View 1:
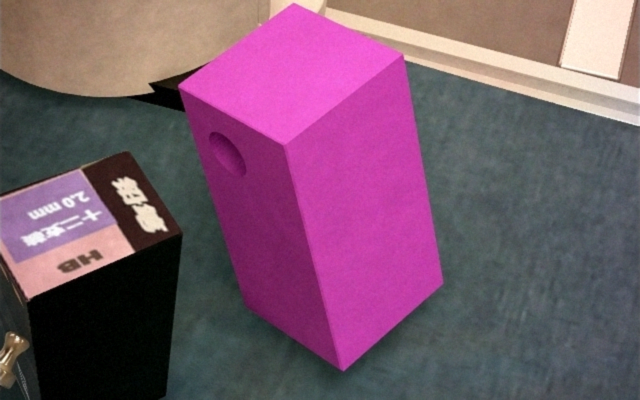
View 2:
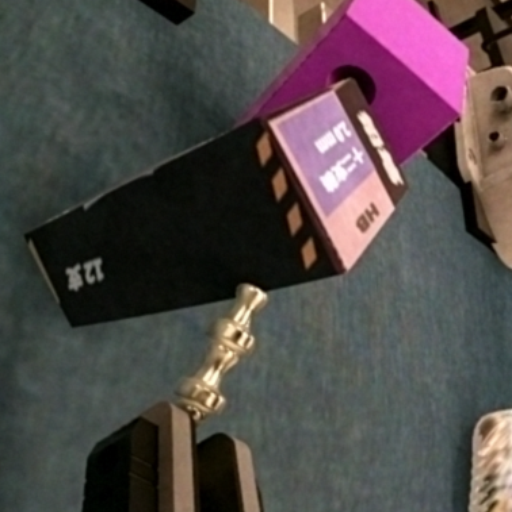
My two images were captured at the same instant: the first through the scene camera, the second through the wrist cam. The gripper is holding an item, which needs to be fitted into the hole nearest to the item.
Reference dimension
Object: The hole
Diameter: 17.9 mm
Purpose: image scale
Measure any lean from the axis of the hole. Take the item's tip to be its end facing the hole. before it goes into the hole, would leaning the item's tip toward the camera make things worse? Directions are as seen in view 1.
yes
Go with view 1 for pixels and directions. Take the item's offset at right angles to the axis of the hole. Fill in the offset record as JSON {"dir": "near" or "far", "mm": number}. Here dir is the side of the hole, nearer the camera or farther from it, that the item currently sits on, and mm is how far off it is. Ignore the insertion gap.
{"dir": "far", "mm": 3.0}
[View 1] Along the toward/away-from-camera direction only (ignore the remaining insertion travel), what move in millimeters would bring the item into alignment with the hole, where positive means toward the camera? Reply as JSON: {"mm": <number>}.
{"mm": 3.0}
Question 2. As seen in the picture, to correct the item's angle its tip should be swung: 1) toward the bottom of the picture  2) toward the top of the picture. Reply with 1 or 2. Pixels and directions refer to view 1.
1
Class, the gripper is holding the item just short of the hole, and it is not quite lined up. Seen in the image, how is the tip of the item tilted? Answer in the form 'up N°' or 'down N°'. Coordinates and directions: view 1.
up 20°
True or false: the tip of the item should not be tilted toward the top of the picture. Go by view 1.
True
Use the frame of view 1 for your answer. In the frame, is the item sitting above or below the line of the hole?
Below
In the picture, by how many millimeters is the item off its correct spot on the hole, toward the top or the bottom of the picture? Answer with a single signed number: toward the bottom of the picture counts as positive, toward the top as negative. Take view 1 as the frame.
+6.0 mm
